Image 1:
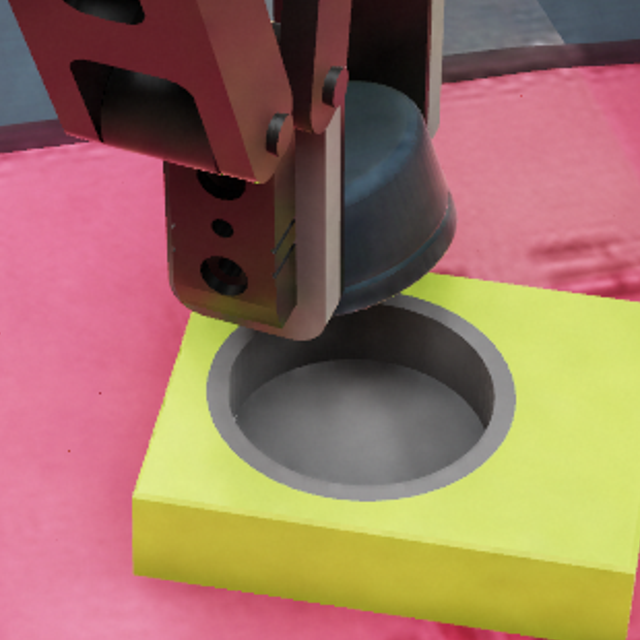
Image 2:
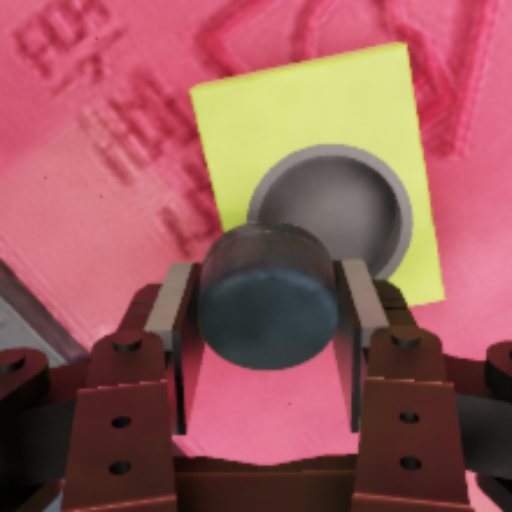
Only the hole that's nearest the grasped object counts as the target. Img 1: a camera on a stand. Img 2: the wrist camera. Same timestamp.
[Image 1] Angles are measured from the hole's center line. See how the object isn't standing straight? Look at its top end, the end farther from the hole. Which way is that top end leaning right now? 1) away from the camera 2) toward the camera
1

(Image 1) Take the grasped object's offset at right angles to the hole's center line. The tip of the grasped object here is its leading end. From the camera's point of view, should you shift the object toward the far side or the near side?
The near side

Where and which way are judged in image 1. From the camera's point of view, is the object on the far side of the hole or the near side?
The far side

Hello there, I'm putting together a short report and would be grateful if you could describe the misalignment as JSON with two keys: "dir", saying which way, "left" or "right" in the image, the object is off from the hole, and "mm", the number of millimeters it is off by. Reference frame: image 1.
{"dir": "left", "mm": 3.1}

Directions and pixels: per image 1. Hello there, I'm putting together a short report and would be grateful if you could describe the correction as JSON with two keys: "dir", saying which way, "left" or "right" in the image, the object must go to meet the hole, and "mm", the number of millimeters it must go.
{"dir": "right", "mm": 3.1}

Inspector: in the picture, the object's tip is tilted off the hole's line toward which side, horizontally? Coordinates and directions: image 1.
Right
